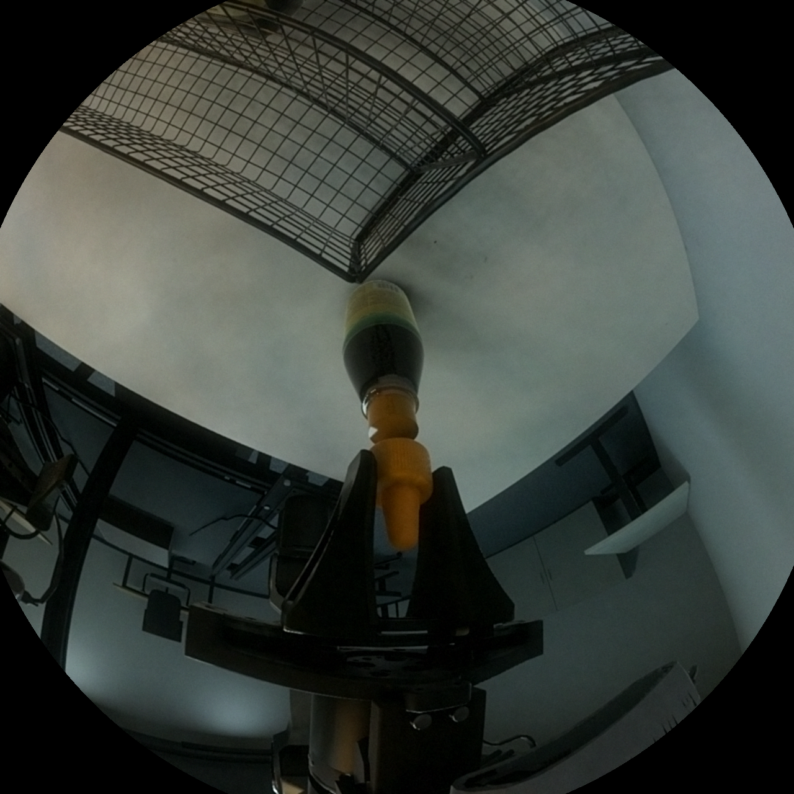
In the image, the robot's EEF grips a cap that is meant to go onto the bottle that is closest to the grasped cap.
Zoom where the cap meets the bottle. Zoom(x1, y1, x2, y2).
zoom(290, 390, 510, 610)
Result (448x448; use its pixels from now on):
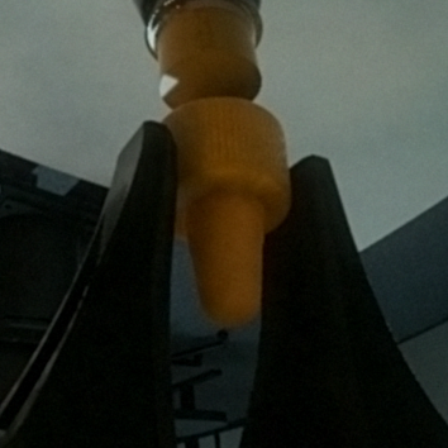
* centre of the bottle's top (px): x=211, y=87
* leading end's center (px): x=218, y=142
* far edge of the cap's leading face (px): x=223, y=181
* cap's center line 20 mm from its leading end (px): x=223, y=212
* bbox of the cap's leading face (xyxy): [151, 95, 284, 182]
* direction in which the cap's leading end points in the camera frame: [-0.06, -0.61, 0.79]
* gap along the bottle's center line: 13.6 mm
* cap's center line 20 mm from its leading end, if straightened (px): x=228, y=215
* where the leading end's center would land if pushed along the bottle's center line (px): x=212, y=98
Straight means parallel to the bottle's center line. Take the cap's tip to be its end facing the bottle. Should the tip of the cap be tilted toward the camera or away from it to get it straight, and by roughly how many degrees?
Toward the camera, 4°
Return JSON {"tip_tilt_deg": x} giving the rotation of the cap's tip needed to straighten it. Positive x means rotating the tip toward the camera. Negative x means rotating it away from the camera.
{"tip_tilt_deg": 4}
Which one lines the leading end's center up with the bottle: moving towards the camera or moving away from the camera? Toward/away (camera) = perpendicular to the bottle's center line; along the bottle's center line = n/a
towards
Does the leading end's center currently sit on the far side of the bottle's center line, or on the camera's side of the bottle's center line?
far side
